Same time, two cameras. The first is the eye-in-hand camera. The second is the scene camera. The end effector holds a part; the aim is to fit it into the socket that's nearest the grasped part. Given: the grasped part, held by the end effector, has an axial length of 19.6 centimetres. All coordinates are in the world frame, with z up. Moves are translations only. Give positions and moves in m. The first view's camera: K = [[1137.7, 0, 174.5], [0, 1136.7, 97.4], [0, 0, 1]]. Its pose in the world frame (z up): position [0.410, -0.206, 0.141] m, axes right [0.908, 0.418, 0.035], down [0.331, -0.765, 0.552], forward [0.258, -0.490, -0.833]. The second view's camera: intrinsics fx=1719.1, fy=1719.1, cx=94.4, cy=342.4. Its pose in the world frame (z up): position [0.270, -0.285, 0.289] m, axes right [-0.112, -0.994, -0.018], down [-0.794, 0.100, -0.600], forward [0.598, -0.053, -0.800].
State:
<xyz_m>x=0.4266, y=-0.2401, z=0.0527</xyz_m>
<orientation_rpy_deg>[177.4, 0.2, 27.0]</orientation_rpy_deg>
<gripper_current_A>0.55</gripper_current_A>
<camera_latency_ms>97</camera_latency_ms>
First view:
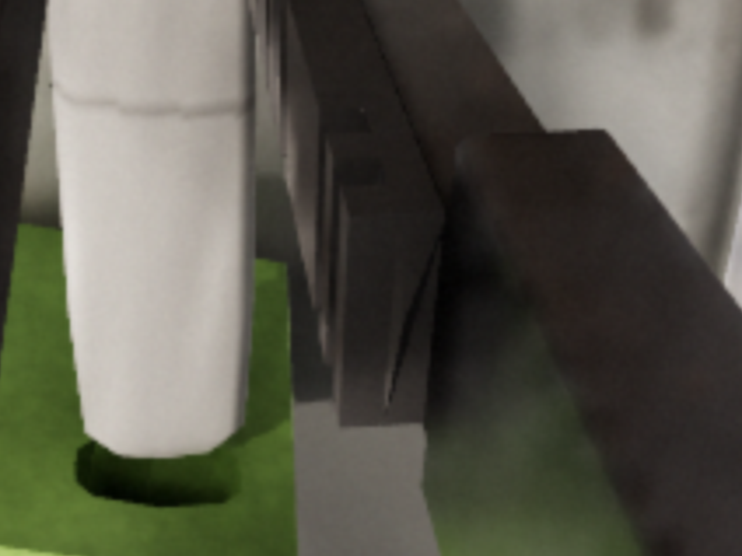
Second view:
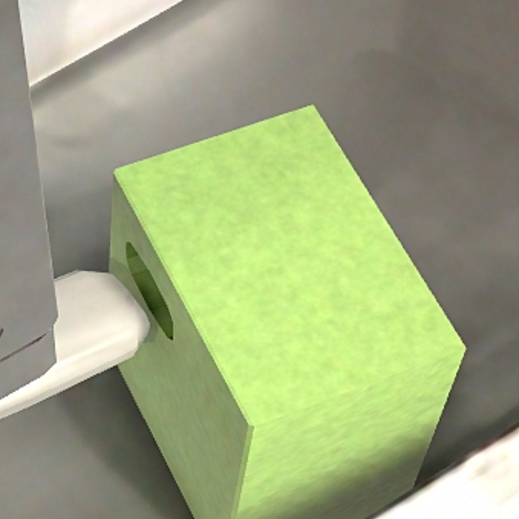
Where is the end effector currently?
x=0.4266, y=-0.2401, z=0.0527

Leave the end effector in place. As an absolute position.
x=0.4266, y=-0.2401, z=0.0527
